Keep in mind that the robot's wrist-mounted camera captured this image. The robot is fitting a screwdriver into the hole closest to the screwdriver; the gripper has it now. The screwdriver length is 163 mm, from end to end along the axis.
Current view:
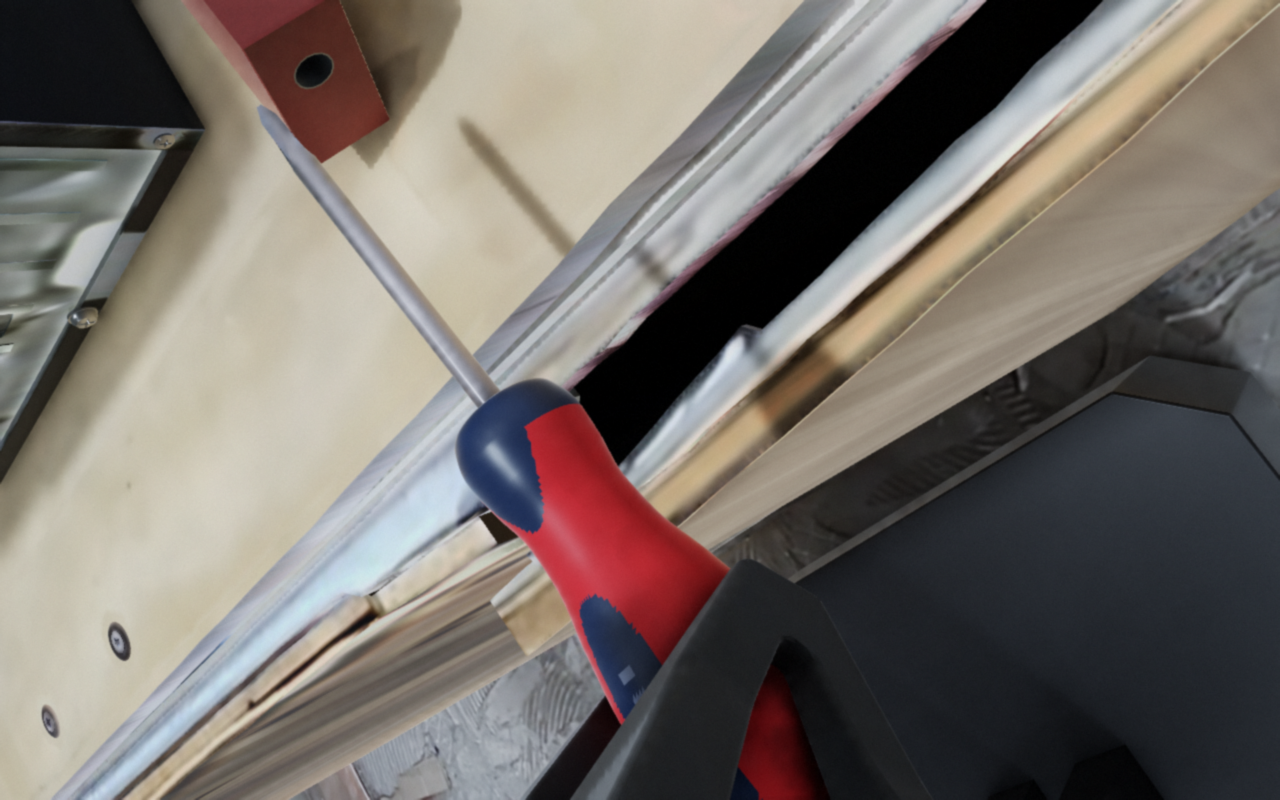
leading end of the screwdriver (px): [259, 106]
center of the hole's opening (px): [314, 70]
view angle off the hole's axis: 50°
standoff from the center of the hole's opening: 10 mm
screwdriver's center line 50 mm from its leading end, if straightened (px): [415, 306]
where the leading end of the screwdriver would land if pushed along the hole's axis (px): [232, 71]
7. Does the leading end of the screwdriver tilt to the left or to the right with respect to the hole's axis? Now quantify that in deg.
0°
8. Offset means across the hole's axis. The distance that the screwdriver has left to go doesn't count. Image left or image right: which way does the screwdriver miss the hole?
Image left
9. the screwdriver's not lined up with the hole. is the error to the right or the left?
to the left
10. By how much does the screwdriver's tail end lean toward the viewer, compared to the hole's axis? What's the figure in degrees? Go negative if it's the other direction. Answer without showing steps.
-1
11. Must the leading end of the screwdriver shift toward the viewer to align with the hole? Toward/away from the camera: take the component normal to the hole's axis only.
no
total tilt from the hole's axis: 1°
